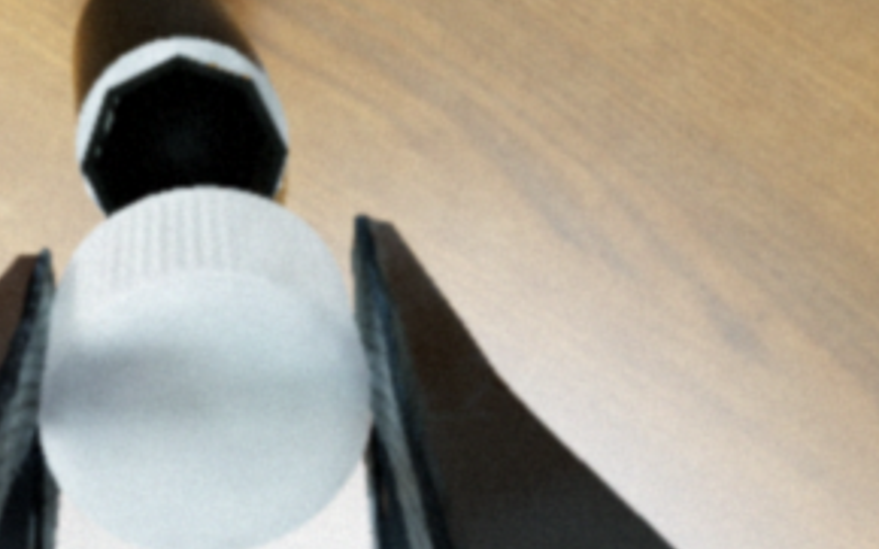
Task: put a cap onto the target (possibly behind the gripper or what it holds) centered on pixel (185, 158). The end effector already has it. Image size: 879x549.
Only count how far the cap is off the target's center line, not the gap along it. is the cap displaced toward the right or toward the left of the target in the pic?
toward the right
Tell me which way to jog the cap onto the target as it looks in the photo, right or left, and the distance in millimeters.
Left, 1.3 millimeters
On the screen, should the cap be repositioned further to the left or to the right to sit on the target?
It should be repositioned further to the left.
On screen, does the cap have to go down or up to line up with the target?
Up
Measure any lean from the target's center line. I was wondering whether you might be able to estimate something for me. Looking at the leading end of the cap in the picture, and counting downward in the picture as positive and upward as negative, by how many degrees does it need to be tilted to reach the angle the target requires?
+15°
